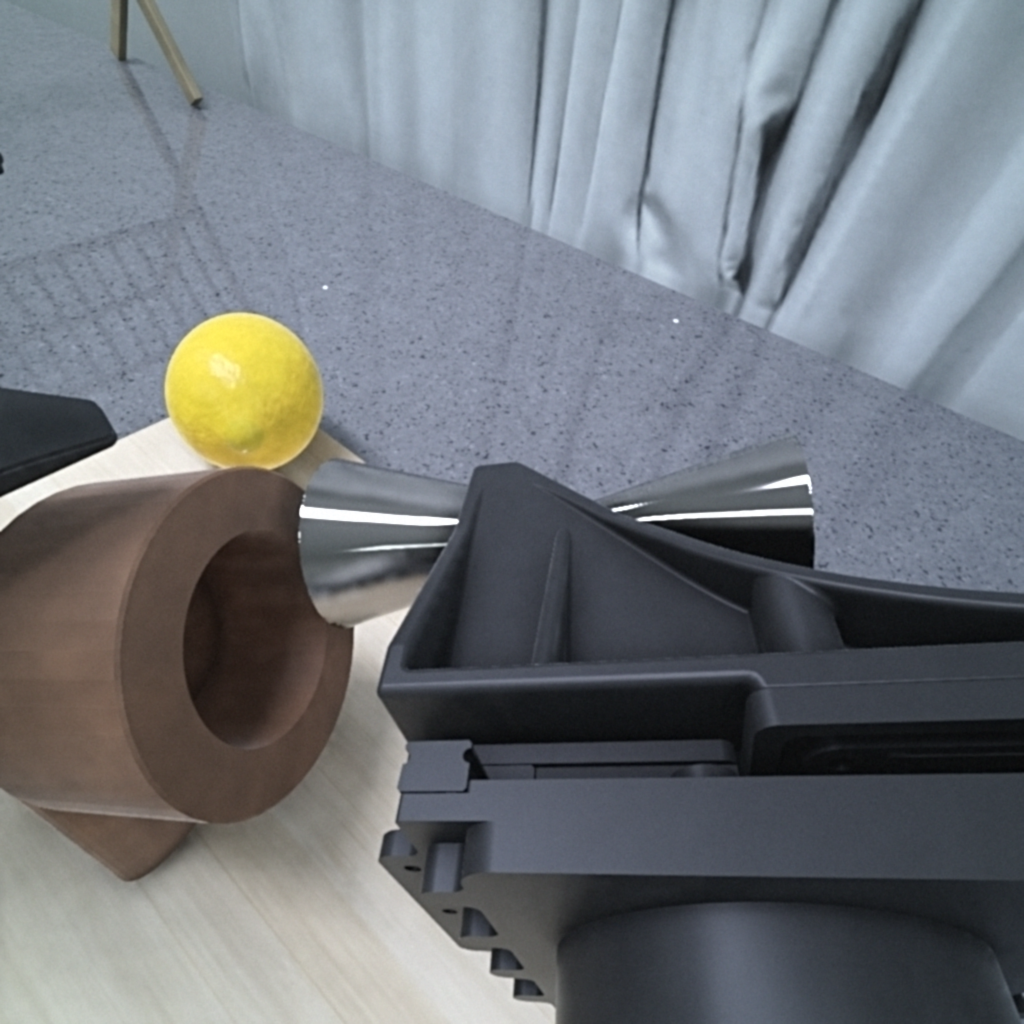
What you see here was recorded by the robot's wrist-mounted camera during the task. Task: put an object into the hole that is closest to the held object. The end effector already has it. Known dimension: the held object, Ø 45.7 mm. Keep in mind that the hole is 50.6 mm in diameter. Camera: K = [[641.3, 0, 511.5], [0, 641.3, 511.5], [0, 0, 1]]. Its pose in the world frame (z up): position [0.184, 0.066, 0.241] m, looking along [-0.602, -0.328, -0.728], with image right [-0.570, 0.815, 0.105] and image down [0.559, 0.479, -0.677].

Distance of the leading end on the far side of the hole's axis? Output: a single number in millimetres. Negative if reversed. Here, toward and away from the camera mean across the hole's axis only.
+22.6
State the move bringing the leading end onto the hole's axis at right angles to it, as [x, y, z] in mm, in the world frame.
[29.0, 12.9, 2.9]
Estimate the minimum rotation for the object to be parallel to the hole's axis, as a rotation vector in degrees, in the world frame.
[2, 2, -2]
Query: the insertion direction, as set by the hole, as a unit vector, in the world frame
[0.41, -0.84, -0.36]
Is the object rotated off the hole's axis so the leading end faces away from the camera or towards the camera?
towards
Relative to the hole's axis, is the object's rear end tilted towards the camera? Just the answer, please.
no
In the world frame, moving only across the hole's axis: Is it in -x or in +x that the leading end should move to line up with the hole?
+x
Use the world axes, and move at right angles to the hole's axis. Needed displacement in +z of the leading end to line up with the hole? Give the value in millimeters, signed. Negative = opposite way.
+2.9
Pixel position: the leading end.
[343, 542]
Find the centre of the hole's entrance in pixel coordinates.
[266, 635]
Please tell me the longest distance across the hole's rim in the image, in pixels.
220 px
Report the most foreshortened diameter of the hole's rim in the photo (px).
143 px
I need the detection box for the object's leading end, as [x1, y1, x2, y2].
[296, 458, 379, 628]
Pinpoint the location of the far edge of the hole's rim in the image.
[327, 626]
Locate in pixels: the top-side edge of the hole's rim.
[265, 529]
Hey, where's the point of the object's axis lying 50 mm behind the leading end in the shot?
[523, 531]
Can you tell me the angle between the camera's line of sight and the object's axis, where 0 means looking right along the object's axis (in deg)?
62°
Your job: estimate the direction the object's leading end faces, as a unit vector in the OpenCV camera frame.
[-0.97, 0.07, 0.22]
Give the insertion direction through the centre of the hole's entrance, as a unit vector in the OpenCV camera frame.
[-0.95, 0.07, 0.29]
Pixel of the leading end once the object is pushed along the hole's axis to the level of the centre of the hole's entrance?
[320, 544]
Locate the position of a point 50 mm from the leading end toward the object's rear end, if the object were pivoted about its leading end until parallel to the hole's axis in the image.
[520, 531]
